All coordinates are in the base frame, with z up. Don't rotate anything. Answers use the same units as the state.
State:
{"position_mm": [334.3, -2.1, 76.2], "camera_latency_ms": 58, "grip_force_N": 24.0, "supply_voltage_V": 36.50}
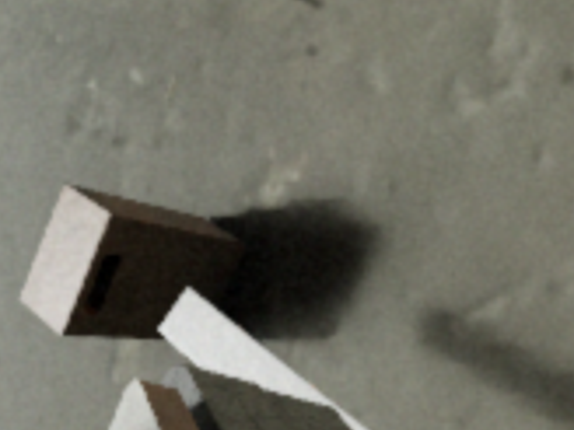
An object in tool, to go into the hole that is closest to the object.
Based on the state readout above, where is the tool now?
[334.3, -2.1, 76.2]
